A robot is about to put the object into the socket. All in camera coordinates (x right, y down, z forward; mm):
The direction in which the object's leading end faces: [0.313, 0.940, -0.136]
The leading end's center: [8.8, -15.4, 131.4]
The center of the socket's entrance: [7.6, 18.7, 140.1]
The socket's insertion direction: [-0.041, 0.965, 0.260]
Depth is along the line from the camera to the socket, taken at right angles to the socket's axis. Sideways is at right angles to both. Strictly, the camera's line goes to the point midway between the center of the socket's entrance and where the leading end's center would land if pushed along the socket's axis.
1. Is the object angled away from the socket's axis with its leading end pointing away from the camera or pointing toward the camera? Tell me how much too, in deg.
toward, 22°
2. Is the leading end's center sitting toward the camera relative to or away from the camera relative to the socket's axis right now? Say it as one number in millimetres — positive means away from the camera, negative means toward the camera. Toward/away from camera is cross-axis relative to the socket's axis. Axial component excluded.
0.4
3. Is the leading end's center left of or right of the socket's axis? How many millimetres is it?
left, 0.3 mm
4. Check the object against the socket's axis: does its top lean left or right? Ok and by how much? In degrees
left, 22°
